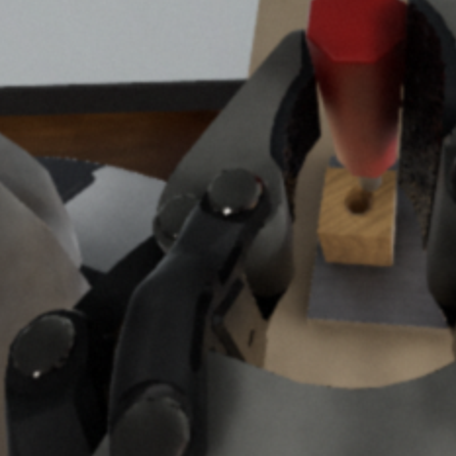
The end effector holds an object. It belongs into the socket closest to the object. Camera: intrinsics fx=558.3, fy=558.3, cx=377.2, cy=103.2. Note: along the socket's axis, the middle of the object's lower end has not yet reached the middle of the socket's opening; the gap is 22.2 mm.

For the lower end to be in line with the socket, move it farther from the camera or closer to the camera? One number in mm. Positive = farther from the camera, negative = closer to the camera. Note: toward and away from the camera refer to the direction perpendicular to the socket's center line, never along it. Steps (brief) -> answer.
Lower end at (369, 181), socket at (357, 200)
Gap along the axis ≈ 22.2 mm
Pushed straight in, it lands at (372, 206)
Its miss has a component of 7.1 px closer to the camera
Scale that way ≈ 2.22 px/mm
Offset = 7.1 / 2.22 = 3.2 mm
So: 3.2
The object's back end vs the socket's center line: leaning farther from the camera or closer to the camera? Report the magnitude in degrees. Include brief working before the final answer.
If it were straight, the object would be seen about 27° from end-on
It's seen about 14° from end-on
Its back end leans 27 - 14 = 13° closer to the camera, so its lower end points farther from the camera
So: closer, 13°
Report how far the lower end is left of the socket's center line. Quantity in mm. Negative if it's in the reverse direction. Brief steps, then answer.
Lower end at (369, 181), socket at (357, 200)
Gap along the axis ≈ 22.2 mm
Pushed straight in, it lands at (372, 206)
Its miss has a component of 13.5 px right
Scale that way ≈ 2.42 px/mm
Offset = 13.5 / 2.42 = 5.6 mm
So: -5.6
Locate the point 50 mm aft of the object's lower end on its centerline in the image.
(366, 139)
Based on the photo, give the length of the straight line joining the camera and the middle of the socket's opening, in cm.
23.5 cm
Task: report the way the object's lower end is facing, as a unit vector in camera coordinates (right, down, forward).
[0.01, 0.37, 0.93]
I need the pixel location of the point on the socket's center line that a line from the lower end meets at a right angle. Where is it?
(354, 175)
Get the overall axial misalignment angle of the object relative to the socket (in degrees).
13°
